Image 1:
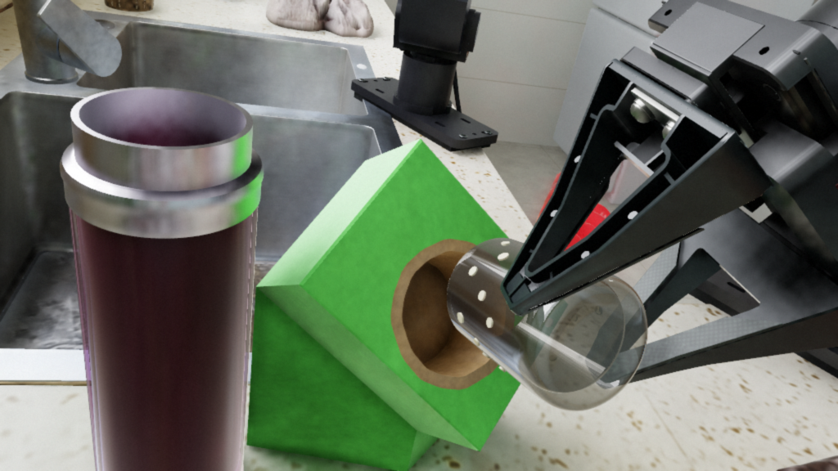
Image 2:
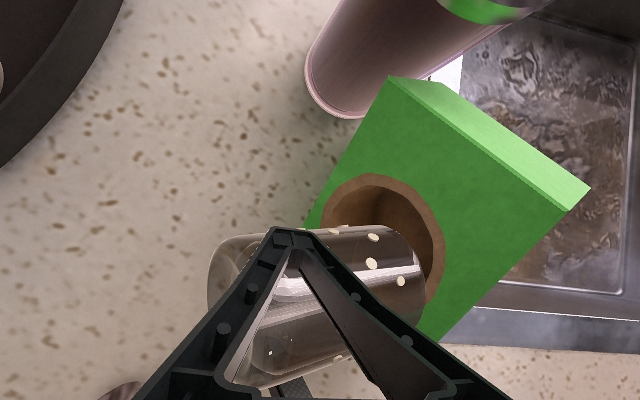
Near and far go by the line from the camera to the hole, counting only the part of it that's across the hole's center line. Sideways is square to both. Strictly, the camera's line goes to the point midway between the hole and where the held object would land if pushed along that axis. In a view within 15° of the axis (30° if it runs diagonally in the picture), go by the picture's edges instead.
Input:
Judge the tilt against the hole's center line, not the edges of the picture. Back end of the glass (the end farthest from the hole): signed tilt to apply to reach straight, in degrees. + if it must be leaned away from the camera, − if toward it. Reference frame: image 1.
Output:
5°

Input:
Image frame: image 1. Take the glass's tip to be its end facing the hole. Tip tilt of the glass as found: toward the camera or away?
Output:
As found, the tip is tilted 5° away from the camera.

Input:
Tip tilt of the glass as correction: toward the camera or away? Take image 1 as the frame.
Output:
As correction, the tip should be tilted 5° toward the camera.

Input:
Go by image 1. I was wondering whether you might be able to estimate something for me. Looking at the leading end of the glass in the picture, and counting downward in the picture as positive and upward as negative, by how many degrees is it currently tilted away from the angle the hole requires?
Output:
-17°

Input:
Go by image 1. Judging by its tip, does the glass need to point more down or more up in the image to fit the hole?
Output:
down

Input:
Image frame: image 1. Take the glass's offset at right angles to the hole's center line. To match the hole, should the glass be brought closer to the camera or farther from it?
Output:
Closer

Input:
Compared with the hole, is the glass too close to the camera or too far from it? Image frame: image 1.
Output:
Too far

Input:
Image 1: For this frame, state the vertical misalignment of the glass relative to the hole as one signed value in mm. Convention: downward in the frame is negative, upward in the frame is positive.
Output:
+9.7 mm

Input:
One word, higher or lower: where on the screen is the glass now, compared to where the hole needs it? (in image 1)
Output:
higher

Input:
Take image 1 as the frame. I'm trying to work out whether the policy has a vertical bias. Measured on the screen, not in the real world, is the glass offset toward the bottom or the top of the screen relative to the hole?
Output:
Top
